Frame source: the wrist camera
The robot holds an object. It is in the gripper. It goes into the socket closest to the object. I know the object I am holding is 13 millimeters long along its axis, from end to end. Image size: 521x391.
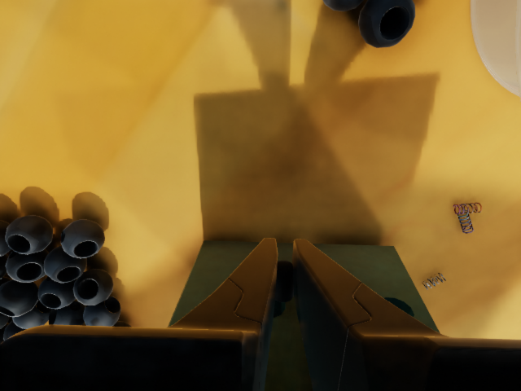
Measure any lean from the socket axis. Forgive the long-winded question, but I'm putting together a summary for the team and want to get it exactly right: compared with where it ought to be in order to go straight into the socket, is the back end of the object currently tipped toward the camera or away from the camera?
Away

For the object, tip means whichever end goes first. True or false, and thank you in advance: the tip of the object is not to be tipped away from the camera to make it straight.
False

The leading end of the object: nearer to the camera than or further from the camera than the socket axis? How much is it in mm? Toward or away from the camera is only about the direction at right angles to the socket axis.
2 mm nearer

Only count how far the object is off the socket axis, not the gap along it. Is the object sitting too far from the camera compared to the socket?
No

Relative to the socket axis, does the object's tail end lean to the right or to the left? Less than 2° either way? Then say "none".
none
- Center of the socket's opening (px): [268, 304]
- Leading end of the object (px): [282, 295]
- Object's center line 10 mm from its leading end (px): [283, 272]
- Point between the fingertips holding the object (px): [282, 252]
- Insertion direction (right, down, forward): [0.02, 0.90, 0.44]
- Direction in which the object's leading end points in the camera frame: [0.00, 0.94, 0.35]
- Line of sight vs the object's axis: 52°
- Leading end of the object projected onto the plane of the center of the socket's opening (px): [282, 310]
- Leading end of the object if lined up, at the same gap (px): [268, 290]
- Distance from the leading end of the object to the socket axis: 6 mm
